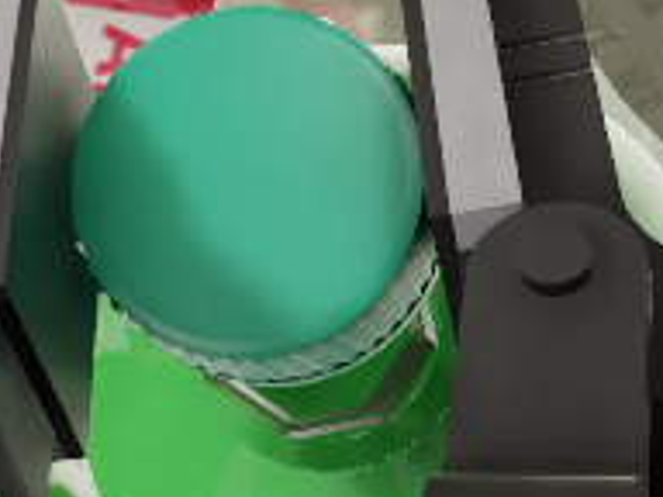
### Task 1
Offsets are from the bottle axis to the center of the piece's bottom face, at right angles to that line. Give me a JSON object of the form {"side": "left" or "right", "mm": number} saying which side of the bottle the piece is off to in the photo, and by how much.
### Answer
{"side": "right", "mm": 2.6}
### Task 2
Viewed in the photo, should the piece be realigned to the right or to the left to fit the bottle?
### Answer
Left
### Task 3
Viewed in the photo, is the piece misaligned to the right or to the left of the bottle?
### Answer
Right
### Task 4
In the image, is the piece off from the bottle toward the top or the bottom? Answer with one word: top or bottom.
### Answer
top
